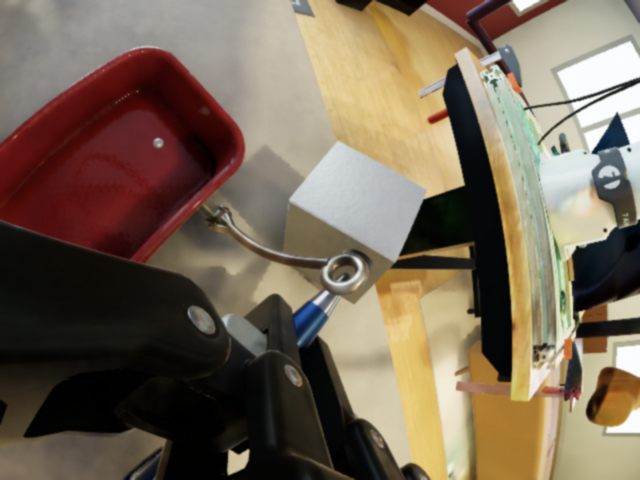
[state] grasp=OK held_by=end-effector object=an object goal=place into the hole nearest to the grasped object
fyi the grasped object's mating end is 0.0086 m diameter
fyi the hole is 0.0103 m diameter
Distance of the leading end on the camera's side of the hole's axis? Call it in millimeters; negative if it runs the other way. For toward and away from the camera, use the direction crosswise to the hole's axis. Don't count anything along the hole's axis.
-8
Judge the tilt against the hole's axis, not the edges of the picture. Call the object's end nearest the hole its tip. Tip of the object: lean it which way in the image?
Left
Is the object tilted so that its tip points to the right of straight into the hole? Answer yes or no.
yes
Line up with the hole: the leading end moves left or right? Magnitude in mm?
0 mm
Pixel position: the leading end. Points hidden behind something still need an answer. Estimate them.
[347, 275]
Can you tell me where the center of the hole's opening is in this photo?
[357, 259]
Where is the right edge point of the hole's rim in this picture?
[372, 268]
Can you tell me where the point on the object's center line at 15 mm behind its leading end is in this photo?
[318, 309]
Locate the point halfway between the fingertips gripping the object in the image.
[279, 338]
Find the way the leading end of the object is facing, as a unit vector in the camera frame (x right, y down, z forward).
[0.63, -0.67, 0.39]
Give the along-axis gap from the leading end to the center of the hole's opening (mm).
2 mm
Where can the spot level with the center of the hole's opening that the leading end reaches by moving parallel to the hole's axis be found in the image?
[351, 269]
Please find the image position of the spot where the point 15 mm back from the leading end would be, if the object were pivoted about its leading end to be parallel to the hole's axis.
[325, 313]
